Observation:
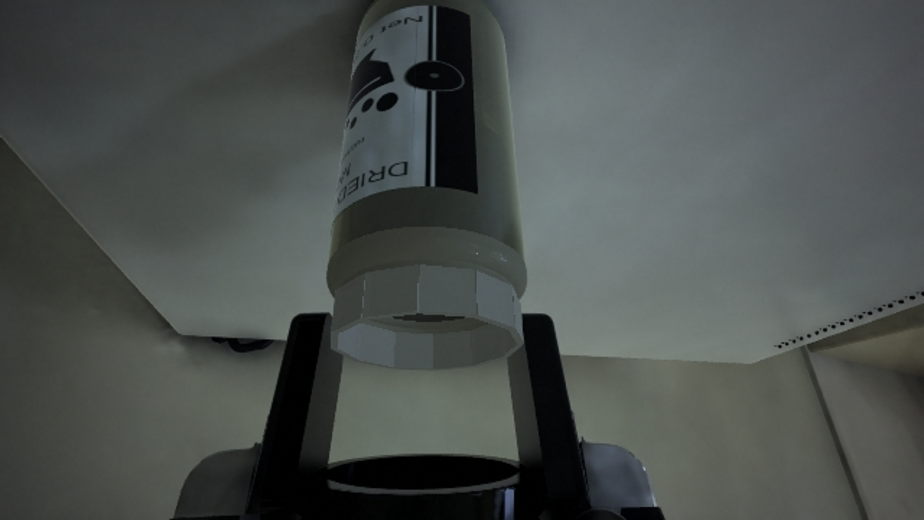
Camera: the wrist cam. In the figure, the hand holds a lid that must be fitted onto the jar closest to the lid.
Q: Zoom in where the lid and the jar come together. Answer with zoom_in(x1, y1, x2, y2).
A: zoom_in(220, 130, 610, 520)
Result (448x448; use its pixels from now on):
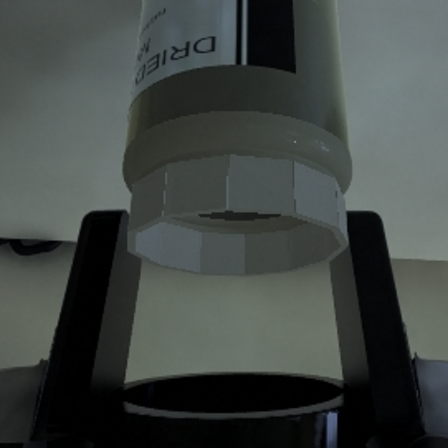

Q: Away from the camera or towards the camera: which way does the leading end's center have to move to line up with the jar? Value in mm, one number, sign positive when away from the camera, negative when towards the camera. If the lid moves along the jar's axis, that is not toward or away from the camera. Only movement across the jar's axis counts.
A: -8.6

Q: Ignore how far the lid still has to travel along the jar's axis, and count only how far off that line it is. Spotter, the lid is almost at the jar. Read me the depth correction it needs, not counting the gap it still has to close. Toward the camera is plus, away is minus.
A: +8.6 mm

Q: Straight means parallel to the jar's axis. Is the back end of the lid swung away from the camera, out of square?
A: Yes

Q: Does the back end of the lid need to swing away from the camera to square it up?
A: No

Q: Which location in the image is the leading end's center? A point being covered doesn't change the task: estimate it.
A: (233, 389)

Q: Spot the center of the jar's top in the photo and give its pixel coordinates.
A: (238, 248)

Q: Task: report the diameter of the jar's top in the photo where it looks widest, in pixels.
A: 221

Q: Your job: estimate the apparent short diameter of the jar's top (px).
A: 67

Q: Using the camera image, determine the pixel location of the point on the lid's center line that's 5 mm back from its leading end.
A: (232, 422)

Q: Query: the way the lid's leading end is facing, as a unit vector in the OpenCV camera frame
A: [0.00, -0.96, 0.26]

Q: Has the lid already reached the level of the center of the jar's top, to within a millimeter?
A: no

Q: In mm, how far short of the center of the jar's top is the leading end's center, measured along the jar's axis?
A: 22.0 mm

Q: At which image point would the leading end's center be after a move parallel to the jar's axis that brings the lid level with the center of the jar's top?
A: (235, 262)

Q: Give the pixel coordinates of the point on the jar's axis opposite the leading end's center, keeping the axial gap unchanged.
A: (236, 385)

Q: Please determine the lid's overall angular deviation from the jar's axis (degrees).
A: 12.5
